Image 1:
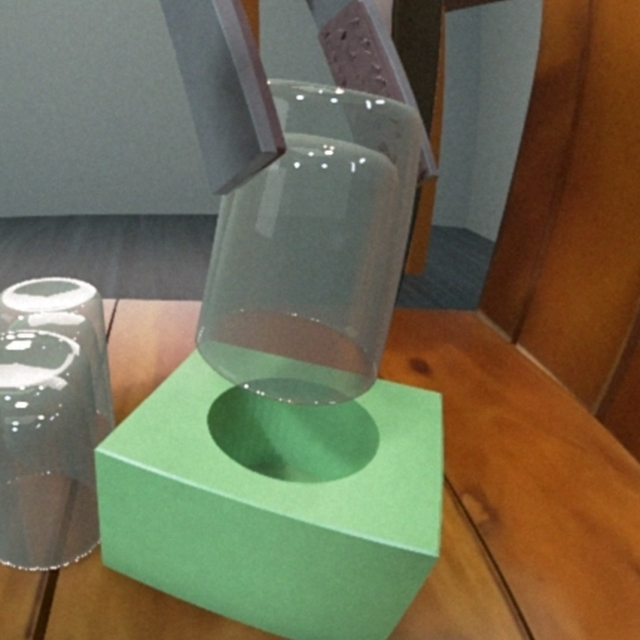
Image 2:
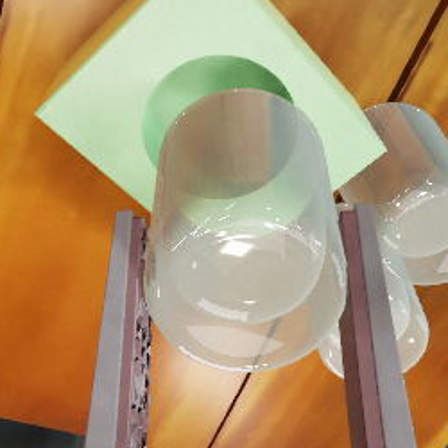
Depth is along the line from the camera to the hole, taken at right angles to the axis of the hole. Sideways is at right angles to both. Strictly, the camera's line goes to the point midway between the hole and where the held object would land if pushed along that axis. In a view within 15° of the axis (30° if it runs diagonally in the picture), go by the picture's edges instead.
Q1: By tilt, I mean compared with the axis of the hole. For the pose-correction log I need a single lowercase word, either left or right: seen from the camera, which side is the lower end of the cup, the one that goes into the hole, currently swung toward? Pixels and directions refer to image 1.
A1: left
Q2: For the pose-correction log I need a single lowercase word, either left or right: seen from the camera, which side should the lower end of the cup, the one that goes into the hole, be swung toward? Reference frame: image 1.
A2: right
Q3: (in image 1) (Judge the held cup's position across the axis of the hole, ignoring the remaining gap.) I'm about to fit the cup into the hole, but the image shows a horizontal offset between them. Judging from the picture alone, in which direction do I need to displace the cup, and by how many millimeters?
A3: Right, 5.5 mm.
